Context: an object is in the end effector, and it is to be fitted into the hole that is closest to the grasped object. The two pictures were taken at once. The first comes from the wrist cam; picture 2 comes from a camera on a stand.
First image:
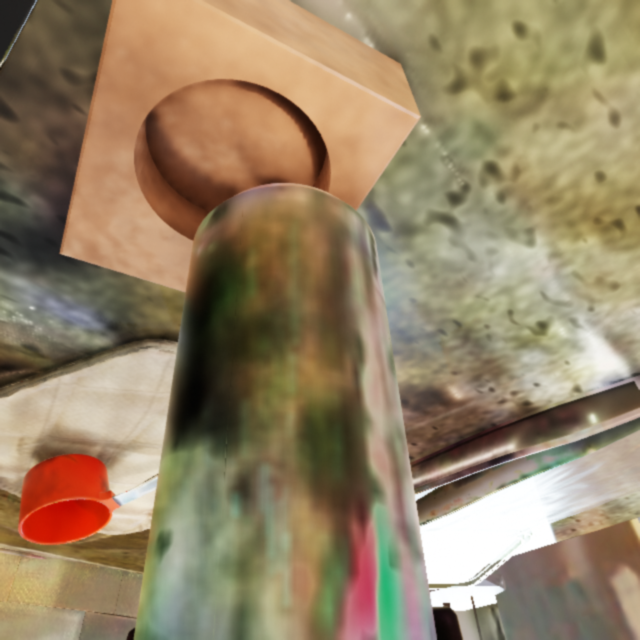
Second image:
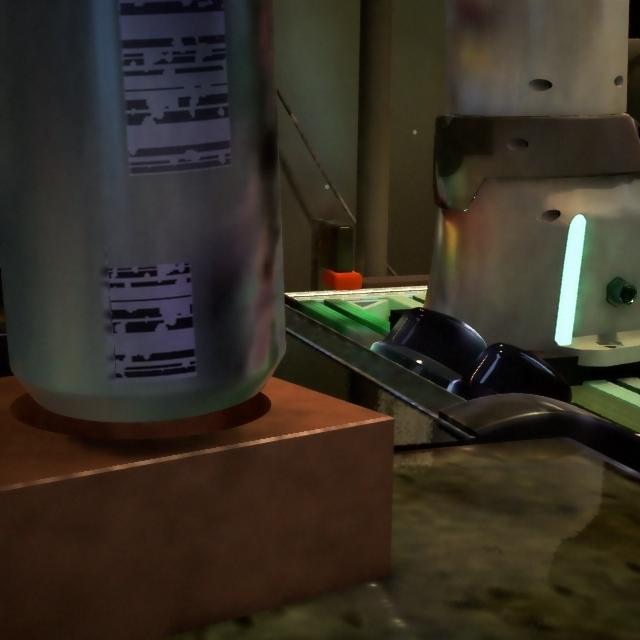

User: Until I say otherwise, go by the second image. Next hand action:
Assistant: Swing the object's rear end 3° right and 4° away from the camera, pivoting on its leading end. Shift the object 2.1 mm left and 23.7 mm away from the camera. Then push it straight in.
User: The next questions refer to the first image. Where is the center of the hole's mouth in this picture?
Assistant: (234, 177)
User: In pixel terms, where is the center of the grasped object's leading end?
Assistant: (285, 244)
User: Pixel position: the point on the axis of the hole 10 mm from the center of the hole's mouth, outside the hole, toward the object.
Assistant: (232, 195)
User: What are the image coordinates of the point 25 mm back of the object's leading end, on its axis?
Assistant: (285, 304)
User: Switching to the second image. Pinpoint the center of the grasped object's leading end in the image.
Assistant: (151, 384)
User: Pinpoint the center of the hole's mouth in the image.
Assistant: (142, 403)
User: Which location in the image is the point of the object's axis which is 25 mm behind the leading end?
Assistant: (144, 269)
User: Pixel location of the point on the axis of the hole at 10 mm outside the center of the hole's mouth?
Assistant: (141, 361)
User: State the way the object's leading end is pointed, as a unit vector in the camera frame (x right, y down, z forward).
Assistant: [0.03, 0.97, 0.26]
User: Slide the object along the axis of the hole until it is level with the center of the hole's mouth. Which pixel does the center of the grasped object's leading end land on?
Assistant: (152, 431)
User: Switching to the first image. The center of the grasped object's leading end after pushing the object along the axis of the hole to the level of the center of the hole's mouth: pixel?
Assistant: (285, 224)
